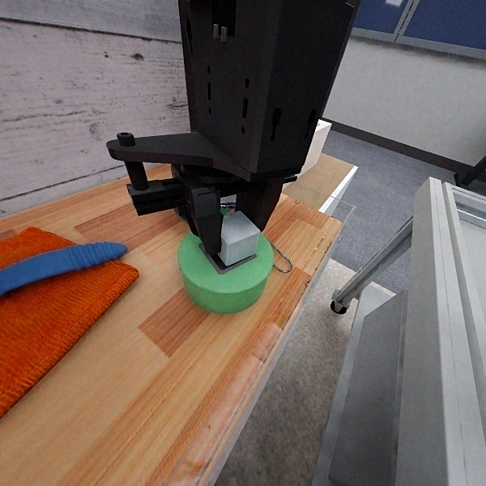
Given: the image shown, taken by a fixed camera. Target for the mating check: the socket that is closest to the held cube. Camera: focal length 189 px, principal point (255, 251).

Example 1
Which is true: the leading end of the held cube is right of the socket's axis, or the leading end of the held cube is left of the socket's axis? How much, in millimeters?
right, 3 mm
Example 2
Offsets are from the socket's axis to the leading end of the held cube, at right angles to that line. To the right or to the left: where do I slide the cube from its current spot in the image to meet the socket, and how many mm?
To the left, 3 mm
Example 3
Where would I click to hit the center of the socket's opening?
(227, 250)
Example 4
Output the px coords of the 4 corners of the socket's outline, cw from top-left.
(202, 245), (233, 233), (252, 255), (221, 270)
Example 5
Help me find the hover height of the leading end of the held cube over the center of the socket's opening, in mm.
1 mm
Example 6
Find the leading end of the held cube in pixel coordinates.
(232, 249)
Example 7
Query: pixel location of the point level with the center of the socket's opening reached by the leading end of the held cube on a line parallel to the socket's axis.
(232, 249)
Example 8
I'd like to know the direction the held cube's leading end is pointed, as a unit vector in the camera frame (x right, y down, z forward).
[-0.17, 0.65, 0.74]
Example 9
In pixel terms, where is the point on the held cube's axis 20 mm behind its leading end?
(234, 228)
